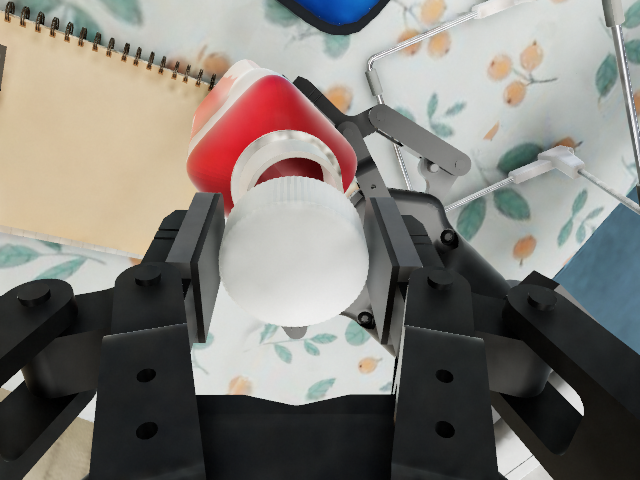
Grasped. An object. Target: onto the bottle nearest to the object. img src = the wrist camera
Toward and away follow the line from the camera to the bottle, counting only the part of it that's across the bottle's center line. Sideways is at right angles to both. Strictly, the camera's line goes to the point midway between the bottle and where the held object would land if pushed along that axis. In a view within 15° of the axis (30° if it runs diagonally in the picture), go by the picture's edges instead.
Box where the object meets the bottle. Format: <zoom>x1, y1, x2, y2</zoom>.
<zoom>140, 80, 400, 340</zoom>
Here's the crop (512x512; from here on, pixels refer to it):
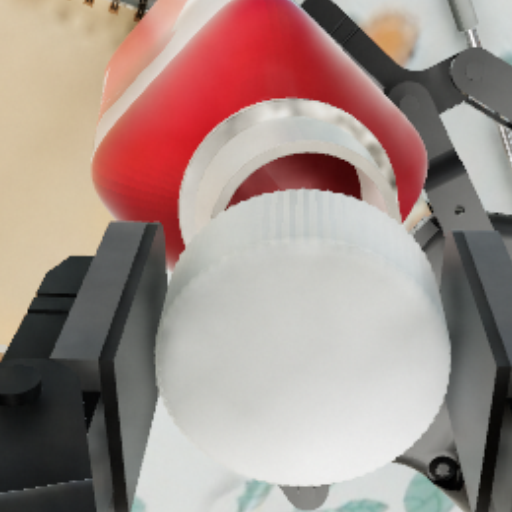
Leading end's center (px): (304, 314)
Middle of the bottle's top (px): (307, 238)
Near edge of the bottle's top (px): (262, 151)
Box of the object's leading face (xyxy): [167, 187, 439, 423]
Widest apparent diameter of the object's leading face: 272 px
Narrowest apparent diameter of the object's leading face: 235 px
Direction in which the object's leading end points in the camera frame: [-0.04, -0.51, 0.86]
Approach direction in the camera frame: [-0.23, -0.38, 0.89]
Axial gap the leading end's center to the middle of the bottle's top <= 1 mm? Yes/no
No
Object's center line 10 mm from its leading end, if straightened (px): (316, 341)
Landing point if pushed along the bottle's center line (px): (283, 269)
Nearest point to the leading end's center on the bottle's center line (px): (331, 279)
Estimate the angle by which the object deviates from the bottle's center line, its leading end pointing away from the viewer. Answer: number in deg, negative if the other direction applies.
-2
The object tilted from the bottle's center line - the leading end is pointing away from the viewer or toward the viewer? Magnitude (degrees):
Toward, 2 degrees
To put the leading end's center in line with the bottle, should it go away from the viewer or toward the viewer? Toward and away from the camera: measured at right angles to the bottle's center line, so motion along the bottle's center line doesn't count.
Toward
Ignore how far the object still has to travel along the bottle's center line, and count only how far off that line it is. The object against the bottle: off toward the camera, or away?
away
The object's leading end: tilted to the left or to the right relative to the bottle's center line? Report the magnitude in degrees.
Right, 13 degrees
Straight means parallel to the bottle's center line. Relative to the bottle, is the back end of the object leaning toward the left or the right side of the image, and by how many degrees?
Toward the left side, 13 degrees
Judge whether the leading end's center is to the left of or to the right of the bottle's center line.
Left
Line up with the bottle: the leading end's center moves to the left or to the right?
Right
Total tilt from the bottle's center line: 13 degrees
